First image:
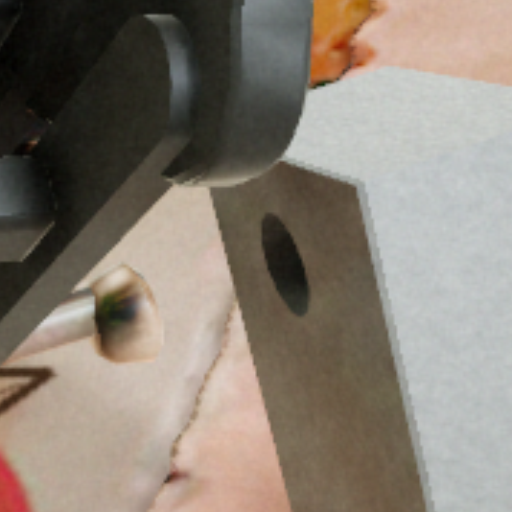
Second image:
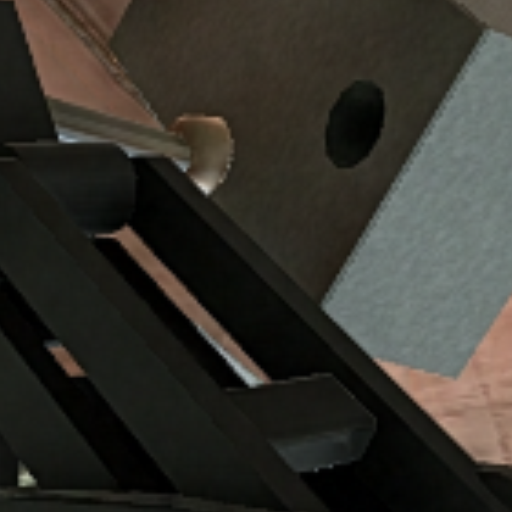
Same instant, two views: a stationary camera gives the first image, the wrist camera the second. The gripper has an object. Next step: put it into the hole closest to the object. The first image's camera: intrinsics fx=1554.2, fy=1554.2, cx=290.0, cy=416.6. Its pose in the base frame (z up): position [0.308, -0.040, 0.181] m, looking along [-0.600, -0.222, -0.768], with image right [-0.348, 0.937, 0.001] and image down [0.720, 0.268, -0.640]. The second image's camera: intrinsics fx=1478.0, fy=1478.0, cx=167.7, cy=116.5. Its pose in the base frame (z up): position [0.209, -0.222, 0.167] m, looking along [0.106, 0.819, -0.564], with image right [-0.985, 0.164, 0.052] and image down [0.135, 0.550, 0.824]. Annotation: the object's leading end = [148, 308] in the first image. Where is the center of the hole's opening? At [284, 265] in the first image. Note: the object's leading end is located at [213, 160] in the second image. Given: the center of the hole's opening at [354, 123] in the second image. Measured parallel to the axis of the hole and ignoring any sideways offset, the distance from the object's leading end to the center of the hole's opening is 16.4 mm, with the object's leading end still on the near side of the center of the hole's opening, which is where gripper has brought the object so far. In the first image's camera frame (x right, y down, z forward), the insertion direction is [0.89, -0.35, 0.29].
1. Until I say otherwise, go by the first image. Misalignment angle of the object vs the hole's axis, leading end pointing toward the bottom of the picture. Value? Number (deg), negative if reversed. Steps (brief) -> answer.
Leading end at [148, 308]
10 mm back along its center line: [43, 341]
If it were straight, that would be at [44, 345]
The difference has a component of 3.8 px toward the top of the picture
At about 11.44 px/mm, that's 3.8 / 11.44 = 0.3 mm
Its back end leans asin(0.3 / 10) = 2° that way, so its leading end points toward the bottom of the picture
So: 2

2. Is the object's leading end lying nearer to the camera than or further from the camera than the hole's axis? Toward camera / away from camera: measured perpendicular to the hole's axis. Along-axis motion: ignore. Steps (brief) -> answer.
The first image: leading end at [148, 308], hole at [284, 265]
The second image: leading end at [213, 160], hole at [354, 123]
Let g be the gap along the axis, d the offset away from the first image's camera, and s the offset downward in the first image
s ≈ -0.5 mm
In the first image it looks 12.8 mm out along the axis: 0.95 g + 0.32 d = 12.8
In the second image it looks 8.9 mm across the axis (down is positive): -1.0 d = 8.9
Solving: g = 16.5 mm, d = -8.9 mm
So: Nearer

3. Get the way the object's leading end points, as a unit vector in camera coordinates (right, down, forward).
[0.90, -0.31, 0.32]

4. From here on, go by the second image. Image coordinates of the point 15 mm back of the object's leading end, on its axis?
[97, 126]

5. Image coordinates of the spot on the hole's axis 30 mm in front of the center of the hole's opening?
[133, 45]

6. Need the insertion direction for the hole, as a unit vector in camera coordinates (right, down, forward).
[0.83, 0.28, 0.48]

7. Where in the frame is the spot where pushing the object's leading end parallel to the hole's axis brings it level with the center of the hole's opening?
[330, 197]

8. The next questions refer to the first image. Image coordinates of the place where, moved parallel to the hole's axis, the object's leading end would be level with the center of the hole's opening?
[311, 250]

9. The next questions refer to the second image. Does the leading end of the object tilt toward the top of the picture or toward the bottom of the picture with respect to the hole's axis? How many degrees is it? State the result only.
Up, 1°
